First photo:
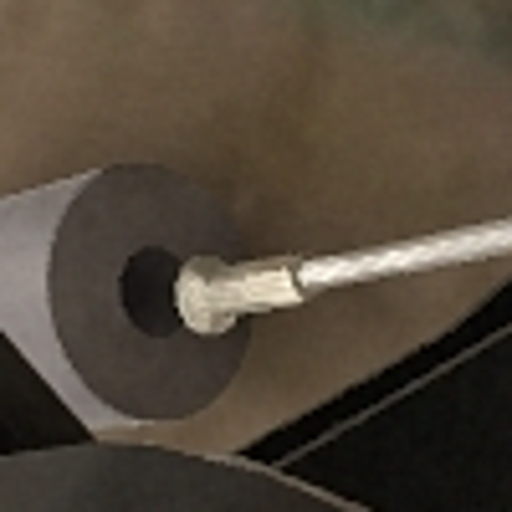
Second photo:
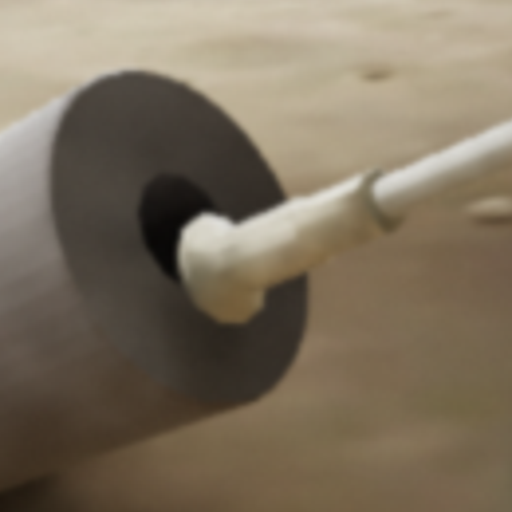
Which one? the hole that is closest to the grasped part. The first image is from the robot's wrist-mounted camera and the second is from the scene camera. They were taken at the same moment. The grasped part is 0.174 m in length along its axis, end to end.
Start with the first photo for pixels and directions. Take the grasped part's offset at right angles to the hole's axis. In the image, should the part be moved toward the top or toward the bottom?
Top

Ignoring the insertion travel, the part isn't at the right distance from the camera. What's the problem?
It's too far from the camera.
